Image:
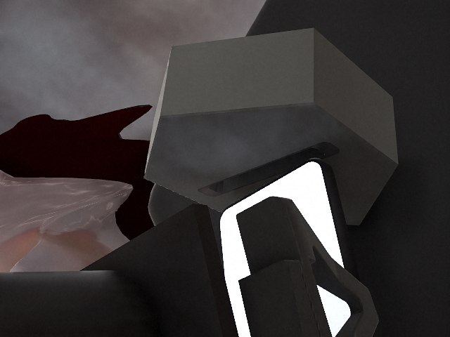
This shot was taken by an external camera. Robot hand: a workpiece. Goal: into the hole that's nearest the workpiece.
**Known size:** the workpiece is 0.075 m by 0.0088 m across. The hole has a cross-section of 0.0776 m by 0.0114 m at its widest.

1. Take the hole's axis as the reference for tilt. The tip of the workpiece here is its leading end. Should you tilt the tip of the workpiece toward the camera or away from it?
toward
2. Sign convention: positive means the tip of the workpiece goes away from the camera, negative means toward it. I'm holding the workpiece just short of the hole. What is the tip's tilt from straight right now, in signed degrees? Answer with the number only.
6
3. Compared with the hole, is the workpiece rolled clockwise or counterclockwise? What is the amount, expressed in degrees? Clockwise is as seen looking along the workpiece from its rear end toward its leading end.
0 degrees
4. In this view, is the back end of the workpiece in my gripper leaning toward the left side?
No
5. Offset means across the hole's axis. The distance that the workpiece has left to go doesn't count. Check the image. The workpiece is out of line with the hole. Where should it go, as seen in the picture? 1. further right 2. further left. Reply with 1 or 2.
2
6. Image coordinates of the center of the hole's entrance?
[262, 172]
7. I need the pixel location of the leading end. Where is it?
[269, 185]
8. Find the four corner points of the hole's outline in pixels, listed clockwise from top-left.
[206, 187], [313, 146], [327, 155], [220, 193]
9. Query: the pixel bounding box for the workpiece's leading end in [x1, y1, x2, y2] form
[221, 154, 323, 211]
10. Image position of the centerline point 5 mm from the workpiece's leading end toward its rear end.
[270, 193]
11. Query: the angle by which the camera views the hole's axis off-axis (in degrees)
63
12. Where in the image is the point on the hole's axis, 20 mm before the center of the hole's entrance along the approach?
[260, 206]
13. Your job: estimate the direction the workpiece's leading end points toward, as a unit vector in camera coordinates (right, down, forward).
[-0.09, -0.83, 0.55]
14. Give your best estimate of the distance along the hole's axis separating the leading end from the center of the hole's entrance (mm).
8
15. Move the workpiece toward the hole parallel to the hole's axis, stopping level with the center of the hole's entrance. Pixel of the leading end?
[270, 171]
